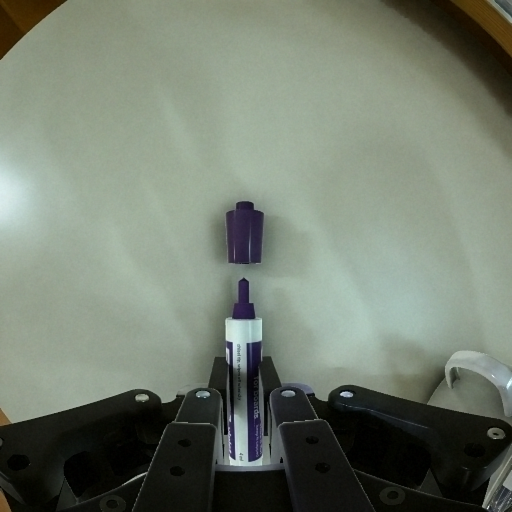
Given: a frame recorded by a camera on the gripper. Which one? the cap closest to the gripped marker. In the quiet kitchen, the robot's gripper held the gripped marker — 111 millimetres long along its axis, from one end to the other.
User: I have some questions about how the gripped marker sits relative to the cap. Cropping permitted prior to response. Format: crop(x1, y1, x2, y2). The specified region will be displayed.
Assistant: crop(200, 250, 300, 350)
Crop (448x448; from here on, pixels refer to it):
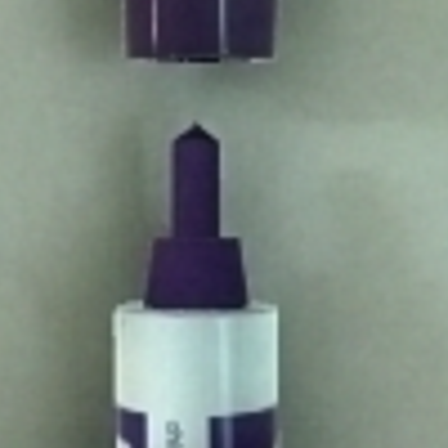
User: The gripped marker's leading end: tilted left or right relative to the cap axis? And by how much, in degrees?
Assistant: 0°
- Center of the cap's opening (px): [200, 61]
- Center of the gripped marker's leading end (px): [195, 122]
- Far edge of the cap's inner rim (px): [200, 63]
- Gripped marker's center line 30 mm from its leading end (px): [197, 409]
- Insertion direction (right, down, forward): [0.00, -1.00, 0.07]
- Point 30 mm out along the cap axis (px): [201, 343]
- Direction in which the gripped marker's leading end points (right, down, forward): [0.00, -0.99, 0.15]
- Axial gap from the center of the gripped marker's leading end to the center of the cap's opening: 6.4 mm
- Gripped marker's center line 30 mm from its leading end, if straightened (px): [197, 404]
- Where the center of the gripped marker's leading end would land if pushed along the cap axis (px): [195, 60]
